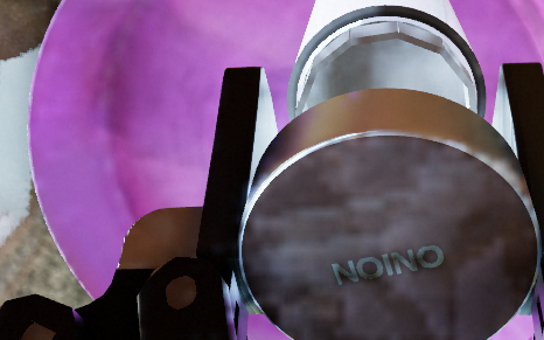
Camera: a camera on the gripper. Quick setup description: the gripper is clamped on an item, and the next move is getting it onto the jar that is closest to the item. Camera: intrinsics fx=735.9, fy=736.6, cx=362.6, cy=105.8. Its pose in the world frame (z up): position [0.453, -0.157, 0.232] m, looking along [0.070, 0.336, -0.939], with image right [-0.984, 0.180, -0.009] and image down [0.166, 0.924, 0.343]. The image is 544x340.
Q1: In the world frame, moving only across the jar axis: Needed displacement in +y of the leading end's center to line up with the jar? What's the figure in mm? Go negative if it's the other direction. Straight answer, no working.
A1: -0.7
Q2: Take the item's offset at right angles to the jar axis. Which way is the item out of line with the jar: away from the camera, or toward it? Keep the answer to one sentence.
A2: It is out of line away from the camera.
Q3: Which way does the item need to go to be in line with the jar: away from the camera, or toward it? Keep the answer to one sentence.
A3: It needs to go toward the camera.
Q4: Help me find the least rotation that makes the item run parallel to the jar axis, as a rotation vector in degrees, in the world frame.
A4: [8, -3, 0]
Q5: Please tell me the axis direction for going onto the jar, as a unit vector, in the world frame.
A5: [0.00, 0.00, -1.00]
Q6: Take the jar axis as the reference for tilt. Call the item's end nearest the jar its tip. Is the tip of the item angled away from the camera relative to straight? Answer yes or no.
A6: no
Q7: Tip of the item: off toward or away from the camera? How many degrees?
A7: Toward, 8°
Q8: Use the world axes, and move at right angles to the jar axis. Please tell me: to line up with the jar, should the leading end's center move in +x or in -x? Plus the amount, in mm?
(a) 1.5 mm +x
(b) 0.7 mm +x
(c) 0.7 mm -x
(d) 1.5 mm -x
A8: c
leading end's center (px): [388, 210]
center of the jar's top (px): [386, 121]
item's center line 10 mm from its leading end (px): [388, 251]
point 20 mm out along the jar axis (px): [389, 162]
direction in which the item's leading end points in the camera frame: [0.03, -0.47, 0.88]
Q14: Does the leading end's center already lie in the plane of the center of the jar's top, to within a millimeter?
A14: no
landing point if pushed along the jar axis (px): [384, 125]
